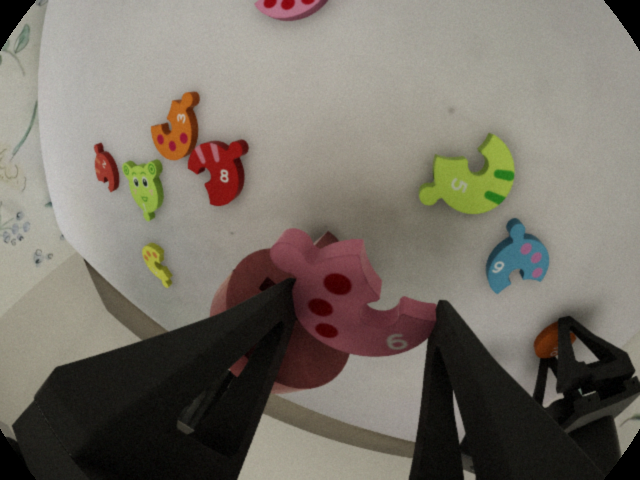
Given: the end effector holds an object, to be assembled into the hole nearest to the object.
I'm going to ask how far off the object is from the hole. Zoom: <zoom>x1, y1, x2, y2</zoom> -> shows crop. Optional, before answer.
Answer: <zoom>200, 190, 450, 440</zoom>
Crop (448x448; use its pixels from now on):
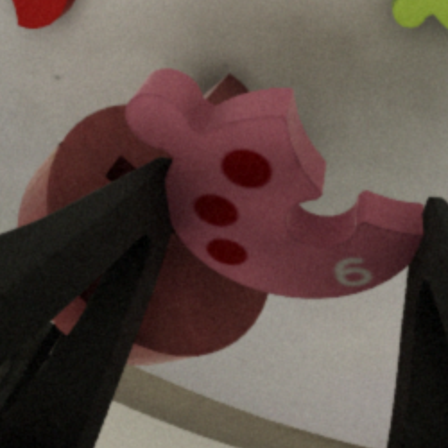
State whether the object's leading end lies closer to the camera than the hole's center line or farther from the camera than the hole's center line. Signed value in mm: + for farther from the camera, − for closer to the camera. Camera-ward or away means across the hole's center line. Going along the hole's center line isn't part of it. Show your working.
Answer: Leading end at (212, 251), hole at (176, 219)
Gap along the axis ≈ 16.5 mm
Pushed straight in, it lands at (169, 271)
Its miss has a component of 31.5 px closer to the camera
Scale that way ≈ 2.96 px/mm
Offset = 31.5 / 2.96 = 10.6 mm
=> -10.6
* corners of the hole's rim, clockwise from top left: (120, 154), (240, 255), (232, 279), (104, 176)
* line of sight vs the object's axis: 44°
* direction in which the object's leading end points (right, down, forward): [-0.63, 0.53, 0.56]
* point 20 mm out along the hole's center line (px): (226, 189)
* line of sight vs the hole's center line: 43°
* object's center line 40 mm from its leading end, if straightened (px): (361, 171)
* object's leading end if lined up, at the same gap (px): (216, 195)
